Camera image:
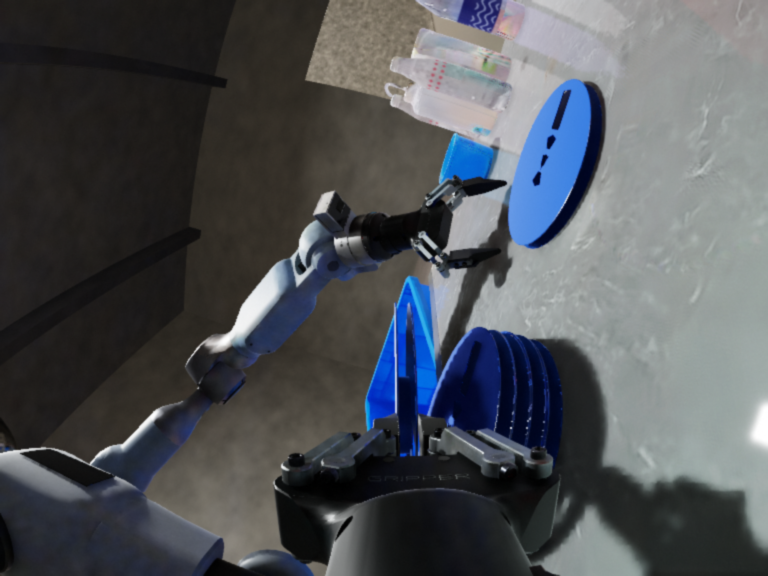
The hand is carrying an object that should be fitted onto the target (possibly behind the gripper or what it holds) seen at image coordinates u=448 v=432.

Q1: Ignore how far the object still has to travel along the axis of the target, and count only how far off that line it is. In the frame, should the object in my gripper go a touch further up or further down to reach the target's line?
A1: down
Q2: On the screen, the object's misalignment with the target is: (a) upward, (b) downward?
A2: (a) upward
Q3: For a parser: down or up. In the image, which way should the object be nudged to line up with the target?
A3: down
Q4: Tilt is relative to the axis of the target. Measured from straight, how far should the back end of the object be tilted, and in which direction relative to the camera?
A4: 8°, toward the camera
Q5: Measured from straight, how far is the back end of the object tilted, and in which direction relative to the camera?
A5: 8°, away from the camera
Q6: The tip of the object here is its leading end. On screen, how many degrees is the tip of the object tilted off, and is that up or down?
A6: 15°, up
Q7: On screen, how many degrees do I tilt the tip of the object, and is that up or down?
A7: 15°, down
